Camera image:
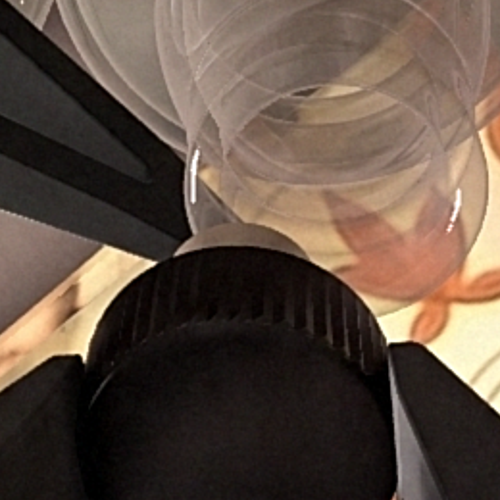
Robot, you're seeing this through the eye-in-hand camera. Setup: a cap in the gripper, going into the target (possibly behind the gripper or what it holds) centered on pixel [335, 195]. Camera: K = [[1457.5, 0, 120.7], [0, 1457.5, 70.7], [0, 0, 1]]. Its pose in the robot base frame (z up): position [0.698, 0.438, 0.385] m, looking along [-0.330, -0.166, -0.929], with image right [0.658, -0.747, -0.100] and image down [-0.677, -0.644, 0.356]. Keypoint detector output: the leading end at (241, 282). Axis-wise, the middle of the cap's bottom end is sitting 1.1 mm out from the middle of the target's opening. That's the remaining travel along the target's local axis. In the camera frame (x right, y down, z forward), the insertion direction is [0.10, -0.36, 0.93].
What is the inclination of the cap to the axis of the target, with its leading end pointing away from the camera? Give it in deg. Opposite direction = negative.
-4
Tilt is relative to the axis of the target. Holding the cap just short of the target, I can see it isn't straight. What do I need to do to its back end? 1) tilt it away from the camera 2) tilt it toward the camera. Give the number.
2
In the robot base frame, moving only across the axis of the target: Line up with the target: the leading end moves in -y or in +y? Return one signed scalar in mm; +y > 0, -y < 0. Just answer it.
-0.3
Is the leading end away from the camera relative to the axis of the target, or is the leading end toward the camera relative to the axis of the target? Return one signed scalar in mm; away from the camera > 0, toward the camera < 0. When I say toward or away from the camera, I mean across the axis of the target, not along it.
9.2
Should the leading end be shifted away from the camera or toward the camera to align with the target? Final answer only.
Toward
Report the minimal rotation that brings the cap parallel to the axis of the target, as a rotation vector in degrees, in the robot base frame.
[-3, 3, 0]
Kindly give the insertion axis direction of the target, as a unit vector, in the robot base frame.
[0.00, 0.00, -1.00]
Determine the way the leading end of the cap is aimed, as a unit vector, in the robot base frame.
[0.05, 0.05, -1.00]
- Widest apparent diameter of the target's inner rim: 234 px
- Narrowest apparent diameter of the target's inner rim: 208 px
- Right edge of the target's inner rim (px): (453, 194)
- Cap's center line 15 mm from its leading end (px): (238, 372)
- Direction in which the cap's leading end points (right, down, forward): [0.09, -0.42, 0.90]
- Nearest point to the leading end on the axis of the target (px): (335, 199)
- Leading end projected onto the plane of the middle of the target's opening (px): (241, 277)
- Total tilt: 4 deg
